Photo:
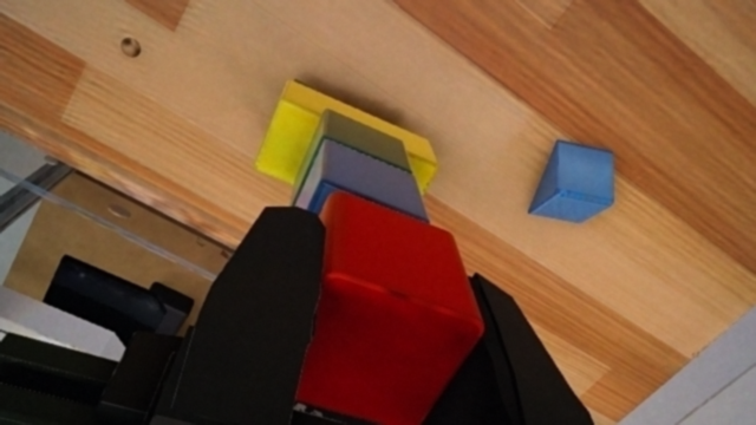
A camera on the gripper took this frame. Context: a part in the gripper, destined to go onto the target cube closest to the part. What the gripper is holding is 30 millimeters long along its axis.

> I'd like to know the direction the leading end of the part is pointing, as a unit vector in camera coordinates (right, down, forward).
[-0.05, -0.47, 0.88]
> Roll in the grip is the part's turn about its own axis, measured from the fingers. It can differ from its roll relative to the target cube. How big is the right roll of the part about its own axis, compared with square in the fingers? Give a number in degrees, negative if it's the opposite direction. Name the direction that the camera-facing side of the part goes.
-0.5
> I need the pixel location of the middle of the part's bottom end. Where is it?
(369, 263)
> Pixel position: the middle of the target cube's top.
(353, 249)
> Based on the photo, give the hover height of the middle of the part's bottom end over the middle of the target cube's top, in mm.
13 mm
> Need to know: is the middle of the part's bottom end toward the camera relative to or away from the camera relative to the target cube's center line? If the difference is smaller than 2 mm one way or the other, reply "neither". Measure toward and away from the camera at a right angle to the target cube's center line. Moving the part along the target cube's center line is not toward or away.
toward
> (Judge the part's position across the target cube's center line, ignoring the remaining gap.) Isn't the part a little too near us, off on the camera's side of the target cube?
Yes
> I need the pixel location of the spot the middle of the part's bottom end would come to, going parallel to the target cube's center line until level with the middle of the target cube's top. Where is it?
(367, 235)
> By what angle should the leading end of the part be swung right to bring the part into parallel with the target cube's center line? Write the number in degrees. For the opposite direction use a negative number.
-0.5
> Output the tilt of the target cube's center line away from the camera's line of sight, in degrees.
30.8°
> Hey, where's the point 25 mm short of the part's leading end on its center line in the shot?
(374, 341)
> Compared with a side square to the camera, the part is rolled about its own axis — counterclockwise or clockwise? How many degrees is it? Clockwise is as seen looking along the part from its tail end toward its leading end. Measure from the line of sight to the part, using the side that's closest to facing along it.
clockwise, 26.9°
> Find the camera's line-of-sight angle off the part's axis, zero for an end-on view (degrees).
33.5°
